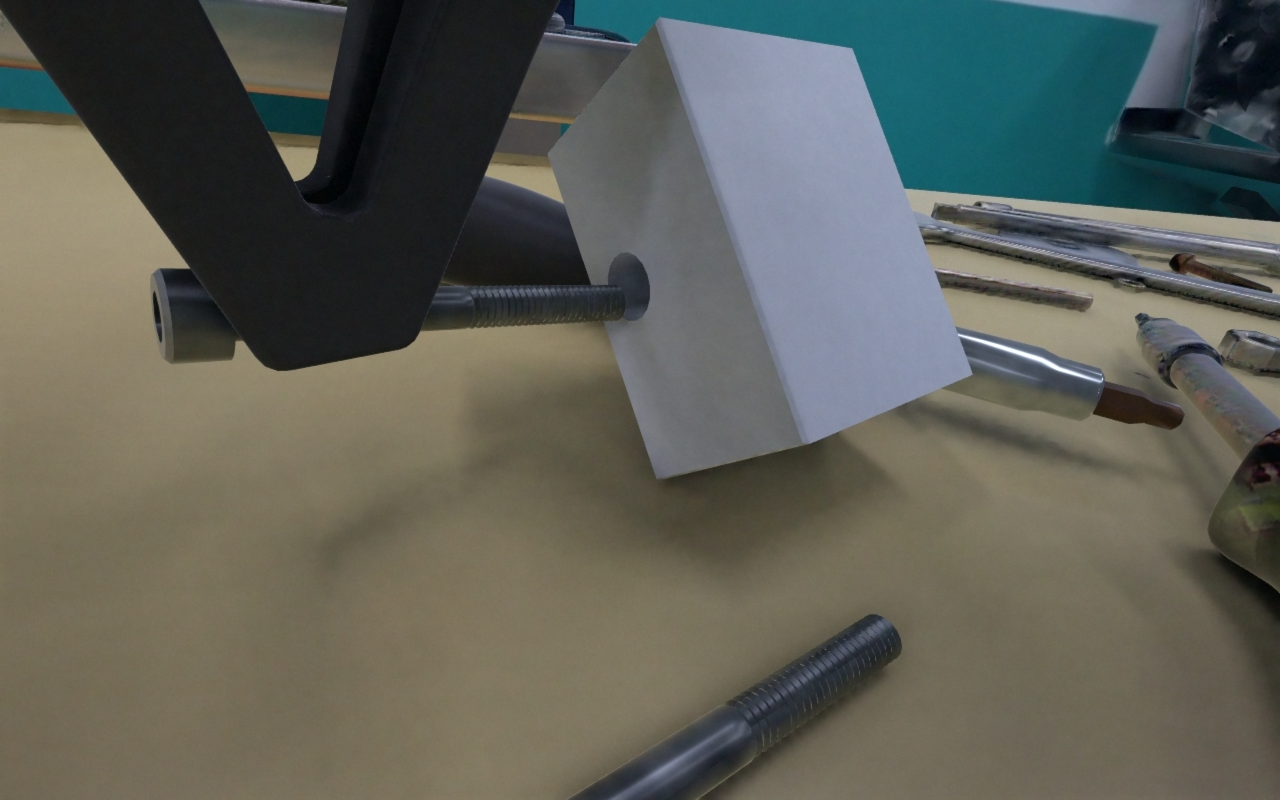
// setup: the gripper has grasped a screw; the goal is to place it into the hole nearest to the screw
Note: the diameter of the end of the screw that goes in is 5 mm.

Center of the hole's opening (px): (628, 287)
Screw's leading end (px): (617, 302)
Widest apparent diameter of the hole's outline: 69 px
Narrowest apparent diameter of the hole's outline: 41 px
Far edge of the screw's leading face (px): (605, 304)
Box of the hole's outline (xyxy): [607, 252, 650, 320]
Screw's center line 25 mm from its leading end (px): (446, 308)
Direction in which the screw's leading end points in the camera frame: [0.75, -0.12, 0.65]
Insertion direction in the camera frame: [0.77, -0.22, 0.60]
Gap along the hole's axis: 1.3 mm
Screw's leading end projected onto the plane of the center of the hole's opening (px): (624, 301)
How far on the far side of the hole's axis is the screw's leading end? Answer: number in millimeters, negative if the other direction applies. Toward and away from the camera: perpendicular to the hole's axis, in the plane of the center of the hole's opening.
1.4
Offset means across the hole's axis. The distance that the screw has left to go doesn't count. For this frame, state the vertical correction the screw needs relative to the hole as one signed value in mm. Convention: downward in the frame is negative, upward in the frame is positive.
+1.8 mm
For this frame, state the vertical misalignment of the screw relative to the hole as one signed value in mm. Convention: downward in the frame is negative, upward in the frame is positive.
-1.8 mm
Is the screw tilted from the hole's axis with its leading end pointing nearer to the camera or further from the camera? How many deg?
3.1° further
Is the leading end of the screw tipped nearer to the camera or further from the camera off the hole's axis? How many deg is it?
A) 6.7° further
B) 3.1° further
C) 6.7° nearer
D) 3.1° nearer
B
